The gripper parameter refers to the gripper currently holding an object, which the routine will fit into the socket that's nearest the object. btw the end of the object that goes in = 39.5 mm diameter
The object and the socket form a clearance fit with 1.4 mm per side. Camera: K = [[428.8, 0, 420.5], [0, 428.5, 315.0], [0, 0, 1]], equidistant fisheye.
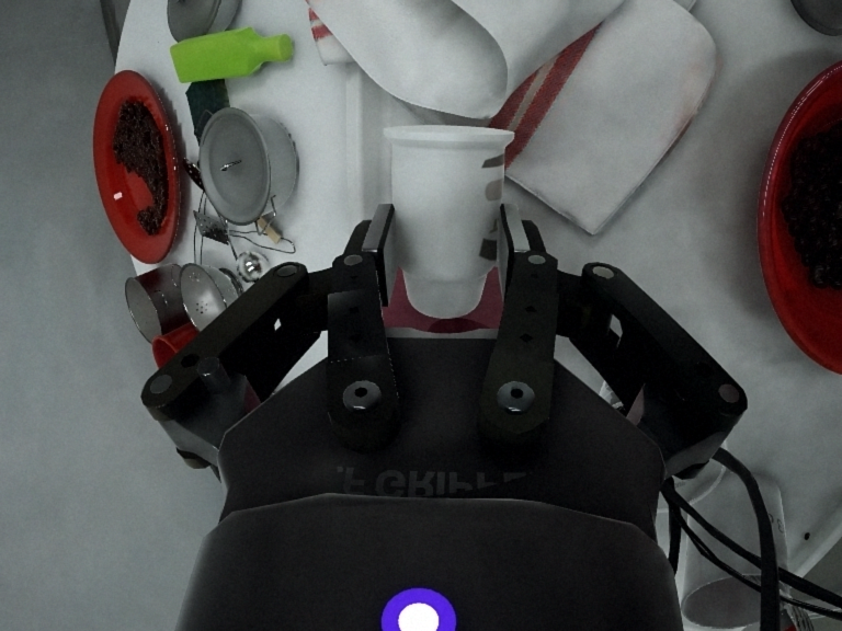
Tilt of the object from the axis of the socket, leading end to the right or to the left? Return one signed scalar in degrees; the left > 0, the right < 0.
-14
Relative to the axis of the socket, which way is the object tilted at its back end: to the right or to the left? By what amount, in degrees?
left, 14 degrees
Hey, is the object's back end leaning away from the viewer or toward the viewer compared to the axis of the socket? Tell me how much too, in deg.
away, 3 degrees
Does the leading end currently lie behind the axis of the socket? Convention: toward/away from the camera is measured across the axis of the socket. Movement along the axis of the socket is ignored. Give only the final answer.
no
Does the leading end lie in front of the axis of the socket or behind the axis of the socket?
in front
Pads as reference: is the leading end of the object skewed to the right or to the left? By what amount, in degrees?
left, 2 degrees
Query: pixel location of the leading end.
(443, 307)
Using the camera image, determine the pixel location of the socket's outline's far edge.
(476, 321)
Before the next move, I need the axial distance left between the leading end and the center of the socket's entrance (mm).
25.8 mm
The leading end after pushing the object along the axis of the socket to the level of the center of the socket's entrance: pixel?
(428, 354)
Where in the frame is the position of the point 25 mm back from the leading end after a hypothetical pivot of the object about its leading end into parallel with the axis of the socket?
(460, 253)
